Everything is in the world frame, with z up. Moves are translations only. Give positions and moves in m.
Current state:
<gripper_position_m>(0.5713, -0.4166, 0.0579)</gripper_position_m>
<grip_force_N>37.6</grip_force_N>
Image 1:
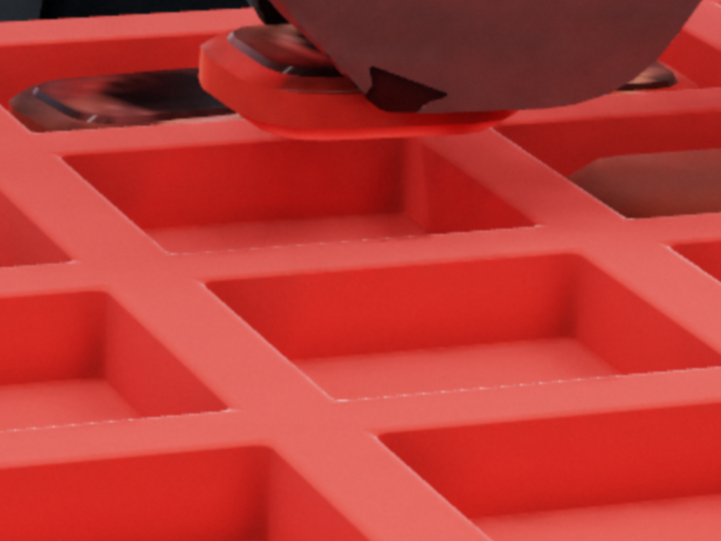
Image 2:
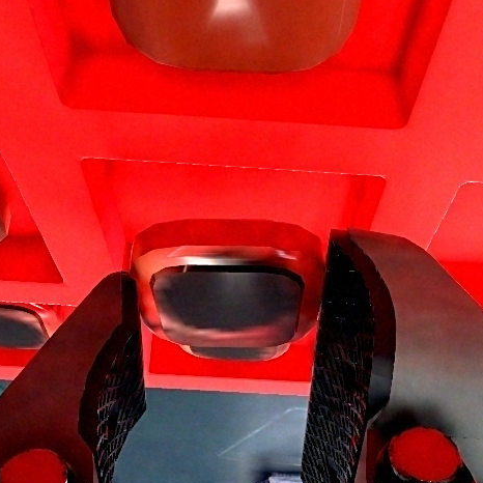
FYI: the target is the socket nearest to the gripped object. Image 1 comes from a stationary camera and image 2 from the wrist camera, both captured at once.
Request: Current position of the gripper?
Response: (0.5713, -0.4166, 0.0579)
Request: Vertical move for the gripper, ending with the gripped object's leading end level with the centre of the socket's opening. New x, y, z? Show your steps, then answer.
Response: Now at (0.5713, -0.4166, 0.0579)
Move by (0.0000, 0.0000, -0.0098)
x: 0.5713 + 0.0000 = 0.5713
y: -0.4166 + 0.0000 = -0.4166
z: 0.0579 - 0.0098 = 0.0481
Answer: (0.5713, -0.4166, 0.0481)
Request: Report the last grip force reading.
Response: 37.6 N
